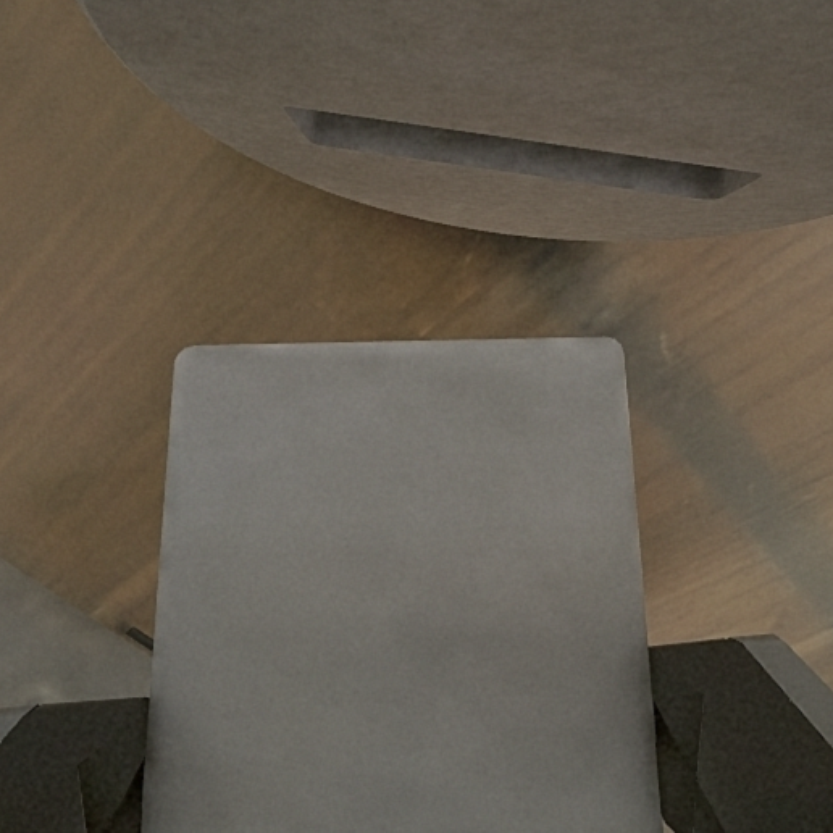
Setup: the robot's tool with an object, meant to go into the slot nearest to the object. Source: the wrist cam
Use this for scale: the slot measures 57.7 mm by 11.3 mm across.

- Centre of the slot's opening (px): (518, 157)
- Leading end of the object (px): (414, 336)
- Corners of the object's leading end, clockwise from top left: (181, 334), (624, 335), (604, 338), (204, 337)
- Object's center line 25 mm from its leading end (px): (413, 554)
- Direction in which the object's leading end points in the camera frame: [-0.01, -0.99, 0.12]
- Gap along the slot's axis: 24.7 mm
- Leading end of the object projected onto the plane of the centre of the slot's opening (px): (443, 137)

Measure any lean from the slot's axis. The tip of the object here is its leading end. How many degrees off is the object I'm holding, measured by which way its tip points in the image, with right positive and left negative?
-8.2°

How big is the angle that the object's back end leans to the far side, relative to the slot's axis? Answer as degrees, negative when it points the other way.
-4.8

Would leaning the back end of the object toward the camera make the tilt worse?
Yes

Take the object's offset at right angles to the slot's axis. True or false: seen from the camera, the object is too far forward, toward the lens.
True

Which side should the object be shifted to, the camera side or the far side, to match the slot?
The far side, 2.9 mm.

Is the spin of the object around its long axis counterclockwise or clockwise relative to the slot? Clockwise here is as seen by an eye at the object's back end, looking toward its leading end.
Clockwise
